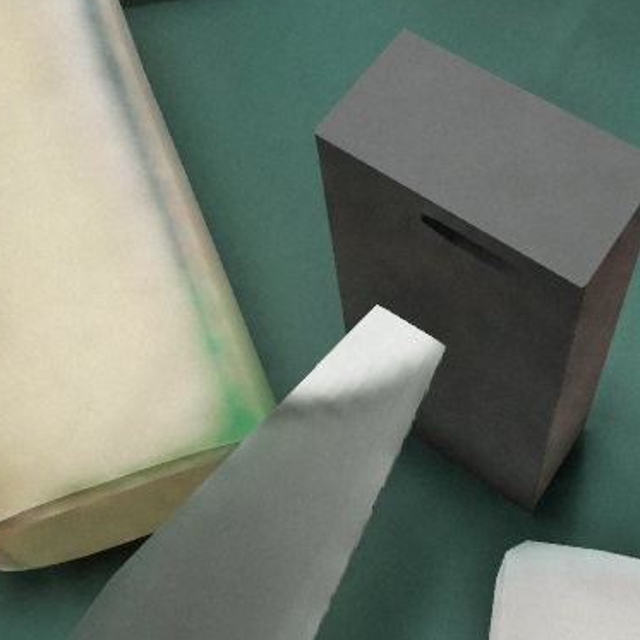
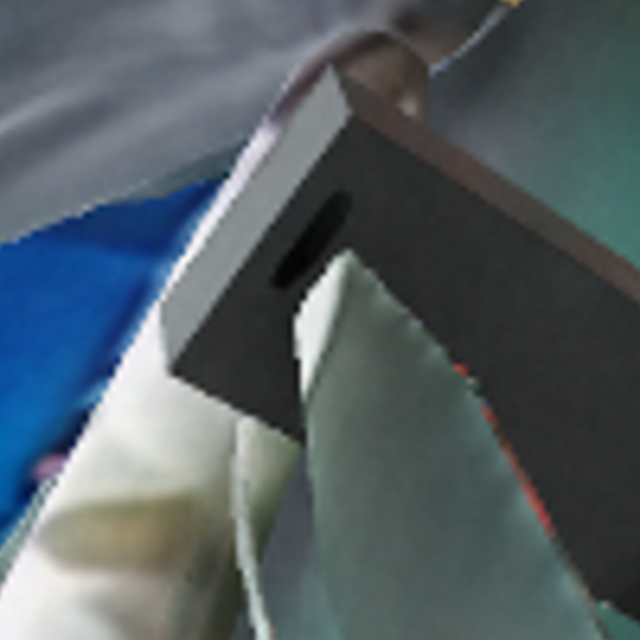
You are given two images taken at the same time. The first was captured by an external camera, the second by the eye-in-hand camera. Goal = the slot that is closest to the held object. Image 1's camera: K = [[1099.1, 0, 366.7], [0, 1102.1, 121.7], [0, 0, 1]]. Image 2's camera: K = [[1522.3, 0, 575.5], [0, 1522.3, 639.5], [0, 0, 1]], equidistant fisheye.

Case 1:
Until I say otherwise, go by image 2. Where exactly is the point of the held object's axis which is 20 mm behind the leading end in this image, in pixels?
(374, 385)
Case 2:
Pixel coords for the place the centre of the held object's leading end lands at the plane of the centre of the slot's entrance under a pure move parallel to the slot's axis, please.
(313, 242)
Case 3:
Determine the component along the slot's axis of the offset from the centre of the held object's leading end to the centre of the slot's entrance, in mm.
10.7
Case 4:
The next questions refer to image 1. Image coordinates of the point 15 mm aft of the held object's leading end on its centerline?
(328, 457)
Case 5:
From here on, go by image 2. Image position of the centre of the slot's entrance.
(313, 241)
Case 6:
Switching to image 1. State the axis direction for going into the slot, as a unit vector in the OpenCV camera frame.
[0.58, -0.68, 0.45]
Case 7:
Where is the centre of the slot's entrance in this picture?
(470, 246)
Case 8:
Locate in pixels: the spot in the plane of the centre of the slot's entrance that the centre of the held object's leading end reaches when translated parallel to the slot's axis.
(469, 246)
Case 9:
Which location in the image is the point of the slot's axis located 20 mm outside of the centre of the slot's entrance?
(356, 400)
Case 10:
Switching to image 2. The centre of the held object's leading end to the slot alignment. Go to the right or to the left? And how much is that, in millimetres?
0.0 mm
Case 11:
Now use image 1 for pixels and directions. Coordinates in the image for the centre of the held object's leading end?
(411, 326)
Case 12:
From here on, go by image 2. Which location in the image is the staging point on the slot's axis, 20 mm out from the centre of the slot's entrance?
(337, 332)
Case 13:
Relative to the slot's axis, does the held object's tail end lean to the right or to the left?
right
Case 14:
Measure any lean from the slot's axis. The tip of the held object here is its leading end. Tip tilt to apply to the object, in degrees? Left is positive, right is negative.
-5°
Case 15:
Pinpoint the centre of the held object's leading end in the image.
(325, 287)
